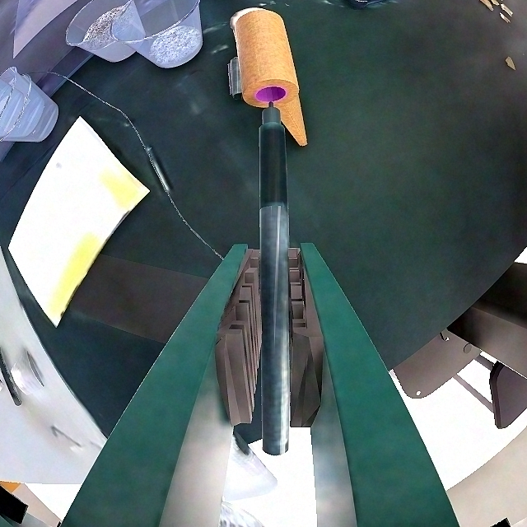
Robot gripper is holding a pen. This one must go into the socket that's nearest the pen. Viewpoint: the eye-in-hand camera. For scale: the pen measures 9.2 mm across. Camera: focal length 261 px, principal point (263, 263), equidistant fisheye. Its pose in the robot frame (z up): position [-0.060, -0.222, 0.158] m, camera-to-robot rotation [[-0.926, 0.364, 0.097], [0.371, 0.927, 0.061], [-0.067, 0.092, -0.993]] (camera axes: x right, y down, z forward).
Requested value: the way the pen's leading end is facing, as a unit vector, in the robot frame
[-0.34, -0.92, -0.21]
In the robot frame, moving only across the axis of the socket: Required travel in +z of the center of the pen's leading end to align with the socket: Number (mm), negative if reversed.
-0.1
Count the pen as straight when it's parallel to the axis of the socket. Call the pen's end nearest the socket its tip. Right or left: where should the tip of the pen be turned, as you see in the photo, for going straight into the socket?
left
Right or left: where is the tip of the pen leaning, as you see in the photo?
right
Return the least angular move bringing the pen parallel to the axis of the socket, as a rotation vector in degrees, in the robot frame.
[-12, 3, 5]
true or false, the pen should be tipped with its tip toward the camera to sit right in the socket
true
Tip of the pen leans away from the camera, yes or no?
Yes
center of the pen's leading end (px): (270, 102)
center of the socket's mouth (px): (271, 94)
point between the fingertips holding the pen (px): (274, 282)
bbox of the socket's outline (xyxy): [256, 86, 285, 101]
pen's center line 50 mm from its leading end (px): (274, 224)
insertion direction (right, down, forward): [-0.12, -0.99, -0.08]
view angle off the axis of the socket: 58°
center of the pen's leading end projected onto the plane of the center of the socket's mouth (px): (269, 94)
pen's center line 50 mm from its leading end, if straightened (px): (288, 228)
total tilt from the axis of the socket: 13°
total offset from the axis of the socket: 0.5 mm
